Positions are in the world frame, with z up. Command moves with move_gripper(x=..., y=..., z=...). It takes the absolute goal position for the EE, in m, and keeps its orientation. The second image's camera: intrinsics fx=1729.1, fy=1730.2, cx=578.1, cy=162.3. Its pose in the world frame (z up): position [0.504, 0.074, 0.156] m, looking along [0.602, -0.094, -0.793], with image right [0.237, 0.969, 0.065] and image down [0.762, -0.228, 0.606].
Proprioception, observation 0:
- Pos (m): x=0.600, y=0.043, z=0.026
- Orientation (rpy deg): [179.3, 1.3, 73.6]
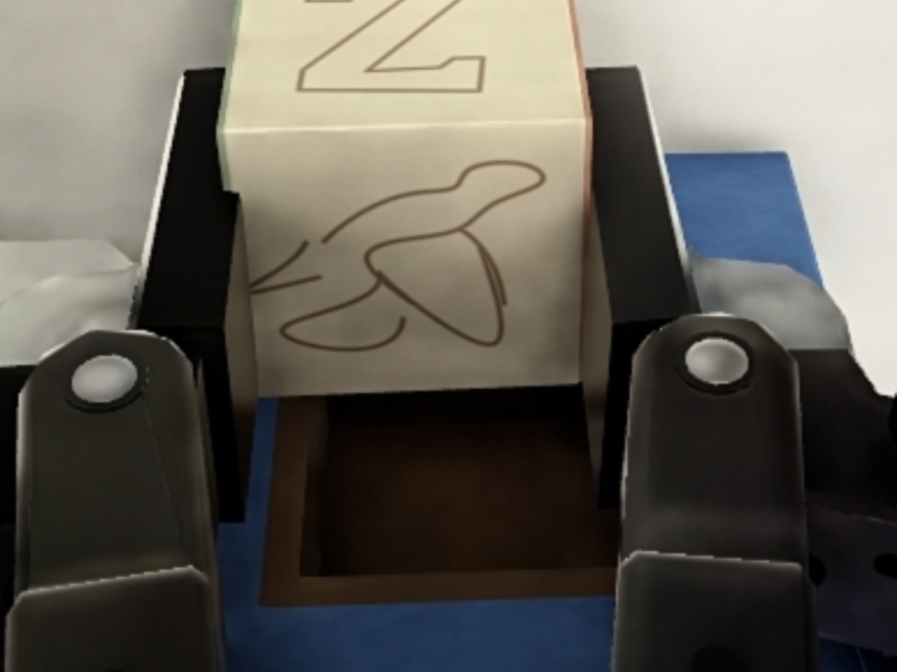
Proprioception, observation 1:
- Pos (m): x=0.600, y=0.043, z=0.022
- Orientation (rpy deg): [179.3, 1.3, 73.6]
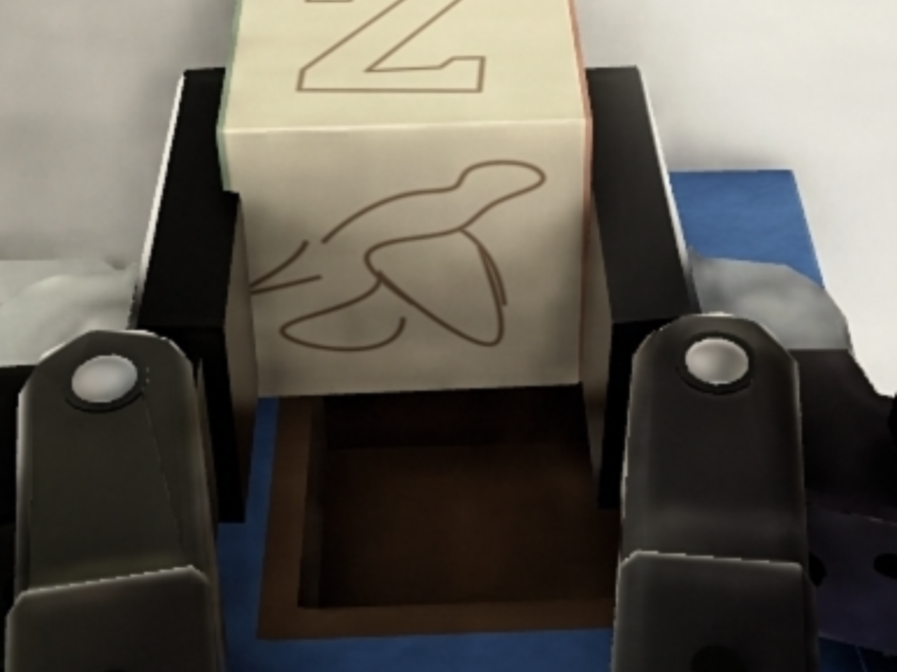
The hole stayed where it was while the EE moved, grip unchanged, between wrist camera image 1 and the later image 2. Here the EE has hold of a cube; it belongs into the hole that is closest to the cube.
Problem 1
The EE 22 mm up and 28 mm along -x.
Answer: move_gripper(x=0.572, y=0.043, z=0.044)
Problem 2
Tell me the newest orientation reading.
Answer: [179.3, 1.3, 73.6]
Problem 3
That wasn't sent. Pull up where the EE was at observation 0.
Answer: x=0.600, y=0.043, z=0.026
